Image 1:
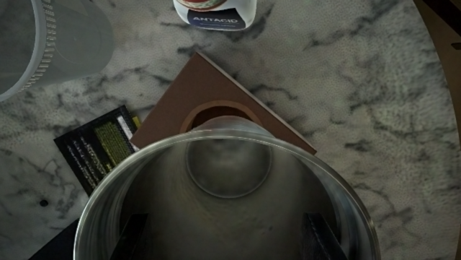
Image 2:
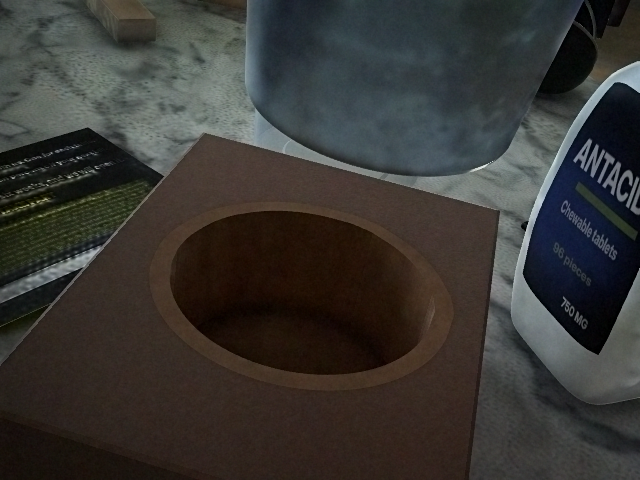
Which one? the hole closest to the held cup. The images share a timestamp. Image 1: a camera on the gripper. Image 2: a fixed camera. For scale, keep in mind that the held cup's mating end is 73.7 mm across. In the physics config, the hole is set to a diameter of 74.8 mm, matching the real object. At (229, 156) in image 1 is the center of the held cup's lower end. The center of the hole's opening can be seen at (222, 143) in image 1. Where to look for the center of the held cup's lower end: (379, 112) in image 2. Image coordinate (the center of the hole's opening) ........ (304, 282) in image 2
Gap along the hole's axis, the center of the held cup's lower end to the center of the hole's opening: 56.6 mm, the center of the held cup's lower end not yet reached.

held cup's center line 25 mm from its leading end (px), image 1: (229, 168)
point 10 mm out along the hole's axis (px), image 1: (221, 146)
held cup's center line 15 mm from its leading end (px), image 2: (393, 53)
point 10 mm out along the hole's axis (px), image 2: (310, 253)
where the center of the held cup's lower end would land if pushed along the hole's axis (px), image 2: (337, 298)
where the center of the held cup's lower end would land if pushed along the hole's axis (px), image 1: (231, 137)
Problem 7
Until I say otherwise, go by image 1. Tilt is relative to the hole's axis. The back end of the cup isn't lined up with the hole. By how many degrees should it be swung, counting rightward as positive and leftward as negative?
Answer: -2°
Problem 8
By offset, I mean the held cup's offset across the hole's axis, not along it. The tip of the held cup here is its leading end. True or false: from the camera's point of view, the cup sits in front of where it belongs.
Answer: True
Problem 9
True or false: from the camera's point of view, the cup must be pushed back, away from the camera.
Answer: True
